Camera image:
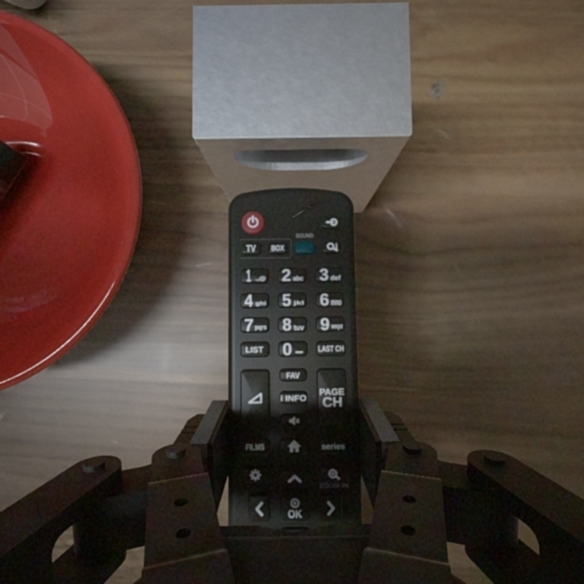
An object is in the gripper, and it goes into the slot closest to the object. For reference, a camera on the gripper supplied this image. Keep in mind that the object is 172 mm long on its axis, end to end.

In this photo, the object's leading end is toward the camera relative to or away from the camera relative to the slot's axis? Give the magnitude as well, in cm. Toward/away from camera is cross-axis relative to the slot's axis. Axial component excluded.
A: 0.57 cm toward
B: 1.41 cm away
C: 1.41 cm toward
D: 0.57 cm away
D

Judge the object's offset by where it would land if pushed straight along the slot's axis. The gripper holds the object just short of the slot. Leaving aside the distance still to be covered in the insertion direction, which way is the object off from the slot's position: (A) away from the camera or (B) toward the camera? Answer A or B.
A

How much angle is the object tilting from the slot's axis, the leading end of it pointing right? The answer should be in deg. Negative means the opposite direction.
-0.3

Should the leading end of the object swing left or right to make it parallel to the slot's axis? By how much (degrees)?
Right, 0.3°

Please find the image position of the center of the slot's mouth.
x=300, y=160

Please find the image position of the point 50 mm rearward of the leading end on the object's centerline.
x=292, y=327

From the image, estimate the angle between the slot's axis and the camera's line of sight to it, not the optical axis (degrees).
69.1°

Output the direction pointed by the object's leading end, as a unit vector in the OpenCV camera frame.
[-0.01, -1.00, 0.05]

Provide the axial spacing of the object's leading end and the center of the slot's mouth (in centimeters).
0.92 cm

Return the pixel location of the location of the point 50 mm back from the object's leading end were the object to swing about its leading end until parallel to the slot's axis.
x=292, y=327

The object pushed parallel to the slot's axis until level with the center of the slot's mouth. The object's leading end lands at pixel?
x=290, y=166
